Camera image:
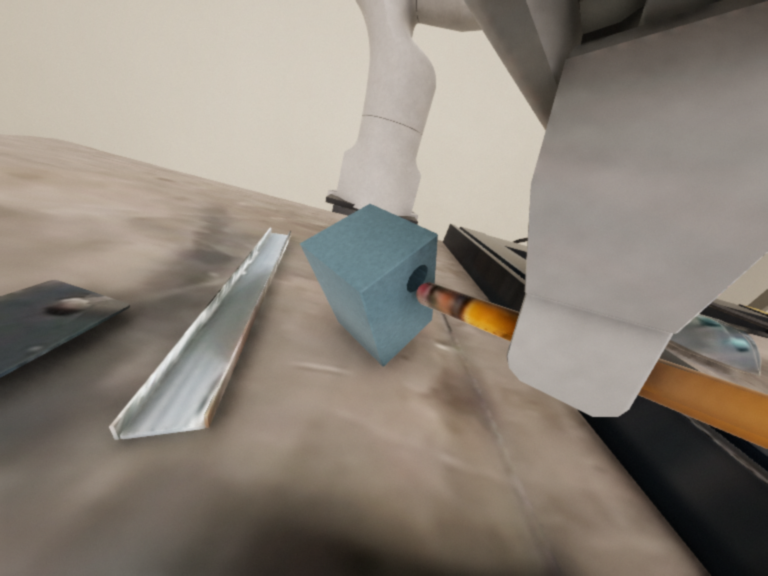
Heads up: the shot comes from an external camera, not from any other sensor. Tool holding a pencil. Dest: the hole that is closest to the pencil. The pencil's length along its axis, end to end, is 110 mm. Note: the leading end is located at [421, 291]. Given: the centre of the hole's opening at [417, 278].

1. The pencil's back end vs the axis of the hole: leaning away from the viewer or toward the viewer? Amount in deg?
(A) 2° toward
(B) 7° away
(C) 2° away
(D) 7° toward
D
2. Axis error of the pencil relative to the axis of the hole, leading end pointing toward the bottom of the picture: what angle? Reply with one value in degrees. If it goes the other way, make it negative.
+11
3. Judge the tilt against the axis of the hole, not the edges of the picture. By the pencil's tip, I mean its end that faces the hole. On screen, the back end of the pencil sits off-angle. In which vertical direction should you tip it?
Down
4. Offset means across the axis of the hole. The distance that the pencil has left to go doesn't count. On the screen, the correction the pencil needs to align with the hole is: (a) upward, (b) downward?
(a) upward
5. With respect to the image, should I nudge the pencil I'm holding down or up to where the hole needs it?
up
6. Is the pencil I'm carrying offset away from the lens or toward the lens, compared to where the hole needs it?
It's offset away from the lens.
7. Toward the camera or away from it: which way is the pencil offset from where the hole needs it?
Away
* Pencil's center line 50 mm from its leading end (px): [609, 362]
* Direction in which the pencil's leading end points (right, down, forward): [-0.71, -0.29, 0.64]
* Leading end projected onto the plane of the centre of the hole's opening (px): [414, 287]
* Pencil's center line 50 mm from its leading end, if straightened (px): [582, 397]
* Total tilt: 13°
